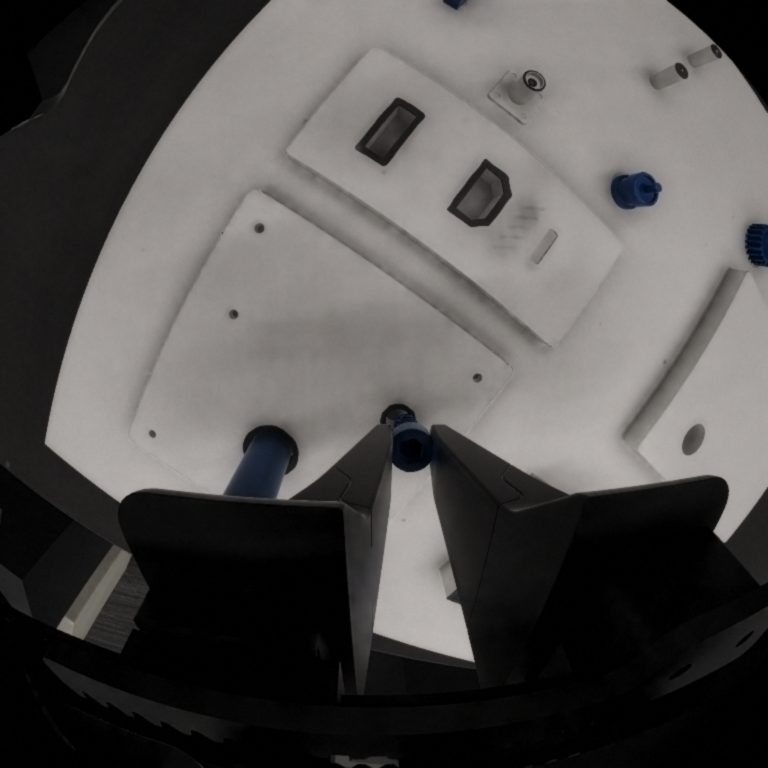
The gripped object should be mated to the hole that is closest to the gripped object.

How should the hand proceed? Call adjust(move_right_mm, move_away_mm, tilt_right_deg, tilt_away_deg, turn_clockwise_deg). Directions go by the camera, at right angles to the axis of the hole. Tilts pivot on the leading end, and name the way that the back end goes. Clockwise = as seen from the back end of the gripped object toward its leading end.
adjust(-2.2, -0.1, 0, 10, 0)
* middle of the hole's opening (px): (398, 420)
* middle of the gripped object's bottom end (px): (405, 425)
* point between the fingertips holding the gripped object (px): (406, 441)
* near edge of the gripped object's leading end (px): (403, 413)
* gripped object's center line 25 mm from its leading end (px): (410, 447)
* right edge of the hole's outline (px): (410, 417)
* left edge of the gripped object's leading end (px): (394, 427)
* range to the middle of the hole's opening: 13.9 cm
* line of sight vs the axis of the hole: 24.3 deg
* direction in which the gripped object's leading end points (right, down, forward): [0.00, -0.15, 0.99]
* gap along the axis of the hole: 4.9 mm
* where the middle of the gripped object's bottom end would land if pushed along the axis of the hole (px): (404, 419)
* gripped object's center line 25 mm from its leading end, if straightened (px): (414, 460)
